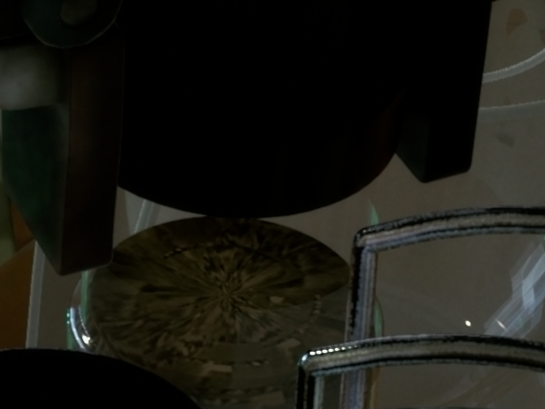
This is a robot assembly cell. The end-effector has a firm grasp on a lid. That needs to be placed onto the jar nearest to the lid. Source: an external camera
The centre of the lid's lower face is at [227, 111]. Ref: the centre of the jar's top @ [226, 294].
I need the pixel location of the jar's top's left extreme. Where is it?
[89, 286]
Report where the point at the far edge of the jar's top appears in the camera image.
[231, 215]
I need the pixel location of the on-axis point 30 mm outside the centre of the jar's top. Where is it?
[237, 107]
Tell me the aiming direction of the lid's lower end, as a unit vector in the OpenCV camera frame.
[-0.08, 0.80, 0.60]
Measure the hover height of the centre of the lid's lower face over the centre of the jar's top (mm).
28.2
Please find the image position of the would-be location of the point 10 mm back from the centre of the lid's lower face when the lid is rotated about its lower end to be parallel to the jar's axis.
[231, 46]
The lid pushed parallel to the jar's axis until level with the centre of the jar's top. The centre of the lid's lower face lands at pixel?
[217, 286]
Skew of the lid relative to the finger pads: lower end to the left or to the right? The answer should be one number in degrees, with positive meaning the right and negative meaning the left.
-4
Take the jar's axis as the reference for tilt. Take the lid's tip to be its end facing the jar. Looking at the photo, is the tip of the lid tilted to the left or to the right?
To the left.
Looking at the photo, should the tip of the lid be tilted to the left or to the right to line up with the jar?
To the right.
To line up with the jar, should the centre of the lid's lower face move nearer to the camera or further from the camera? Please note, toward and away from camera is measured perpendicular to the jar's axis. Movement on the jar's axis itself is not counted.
Nearer
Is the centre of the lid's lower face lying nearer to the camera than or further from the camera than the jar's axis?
Further
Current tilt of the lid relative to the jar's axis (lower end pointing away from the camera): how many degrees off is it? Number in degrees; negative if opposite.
+3
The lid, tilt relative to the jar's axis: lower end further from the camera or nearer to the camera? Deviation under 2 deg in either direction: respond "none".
Further
